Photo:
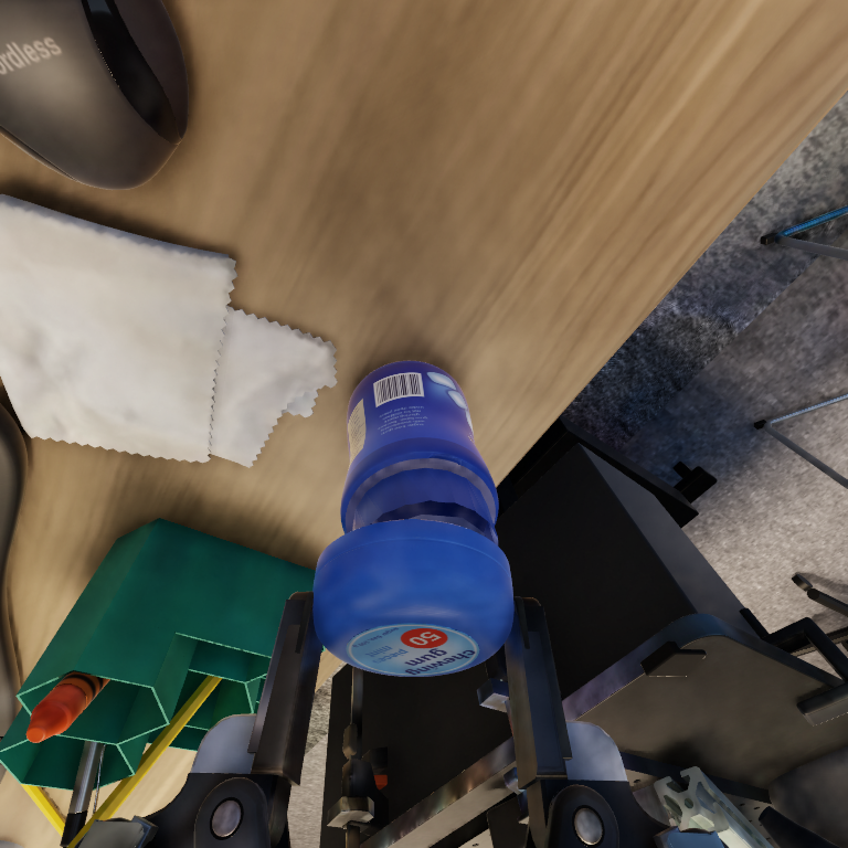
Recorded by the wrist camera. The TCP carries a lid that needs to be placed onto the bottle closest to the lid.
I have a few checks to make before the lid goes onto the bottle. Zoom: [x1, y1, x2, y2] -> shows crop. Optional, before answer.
[270, 390, 570, 690]
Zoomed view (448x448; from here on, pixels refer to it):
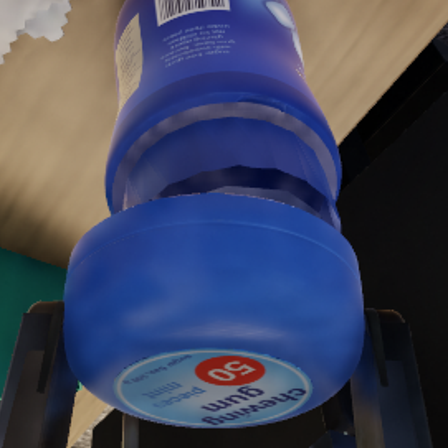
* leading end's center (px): (214,273)
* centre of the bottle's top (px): (235,260)
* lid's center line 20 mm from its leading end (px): (214,383)
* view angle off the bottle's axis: 49°
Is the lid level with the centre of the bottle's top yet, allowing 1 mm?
no
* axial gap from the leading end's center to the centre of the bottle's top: 12.1 mm
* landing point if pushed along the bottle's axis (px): (210,225)
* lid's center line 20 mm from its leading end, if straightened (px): (224,370)
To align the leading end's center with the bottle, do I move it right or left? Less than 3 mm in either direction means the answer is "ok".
right
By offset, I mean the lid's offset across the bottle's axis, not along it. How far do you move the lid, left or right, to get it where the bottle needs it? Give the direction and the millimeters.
4.4 mm right
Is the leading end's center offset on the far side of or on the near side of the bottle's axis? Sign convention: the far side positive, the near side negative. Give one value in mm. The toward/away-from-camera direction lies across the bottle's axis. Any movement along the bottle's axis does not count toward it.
-11.3
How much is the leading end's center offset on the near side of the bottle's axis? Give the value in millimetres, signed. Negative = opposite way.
11.3
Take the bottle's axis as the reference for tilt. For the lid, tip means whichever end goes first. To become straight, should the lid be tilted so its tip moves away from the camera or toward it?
It should be tilted so its tip moves away from the camera.
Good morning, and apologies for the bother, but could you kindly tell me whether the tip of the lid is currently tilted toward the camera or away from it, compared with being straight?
Toward
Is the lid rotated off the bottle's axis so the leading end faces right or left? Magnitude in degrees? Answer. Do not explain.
right, 6°
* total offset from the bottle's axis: 12.1 mm
